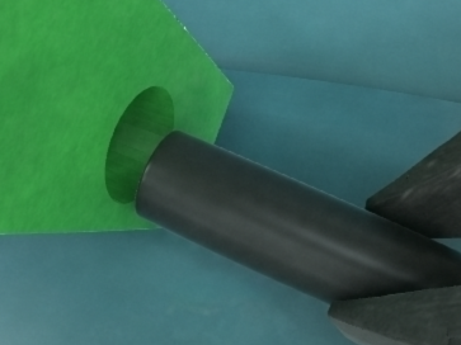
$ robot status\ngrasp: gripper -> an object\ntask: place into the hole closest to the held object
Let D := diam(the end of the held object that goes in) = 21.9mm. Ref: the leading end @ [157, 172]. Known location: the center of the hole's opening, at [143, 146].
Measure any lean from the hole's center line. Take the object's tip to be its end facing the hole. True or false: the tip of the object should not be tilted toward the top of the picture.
True
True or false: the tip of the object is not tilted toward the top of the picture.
False
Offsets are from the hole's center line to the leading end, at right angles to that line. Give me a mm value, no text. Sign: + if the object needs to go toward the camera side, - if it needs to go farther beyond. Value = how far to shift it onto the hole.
5
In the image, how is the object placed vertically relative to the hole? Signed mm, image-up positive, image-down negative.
-4 mm
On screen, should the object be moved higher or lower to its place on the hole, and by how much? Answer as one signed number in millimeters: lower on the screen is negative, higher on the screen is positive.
+4 mm
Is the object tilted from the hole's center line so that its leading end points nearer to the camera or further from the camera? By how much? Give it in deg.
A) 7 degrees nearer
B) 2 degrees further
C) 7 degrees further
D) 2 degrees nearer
A
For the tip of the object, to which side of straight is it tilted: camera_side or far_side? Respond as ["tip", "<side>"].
["tip", "camera_side"]
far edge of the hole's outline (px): [166, 156]
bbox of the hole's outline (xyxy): [104, 86, 174, 204]
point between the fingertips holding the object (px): [352, 261]
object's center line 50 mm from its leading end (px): [360, 263]
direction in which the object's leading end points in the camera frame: [-0.88, -0.38, 0.28]
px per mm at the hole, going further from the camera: 2.0
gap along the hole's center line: 4 mm
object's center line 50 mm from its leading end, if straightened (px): [369, 254]
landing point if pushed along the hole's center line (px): [144, 167]
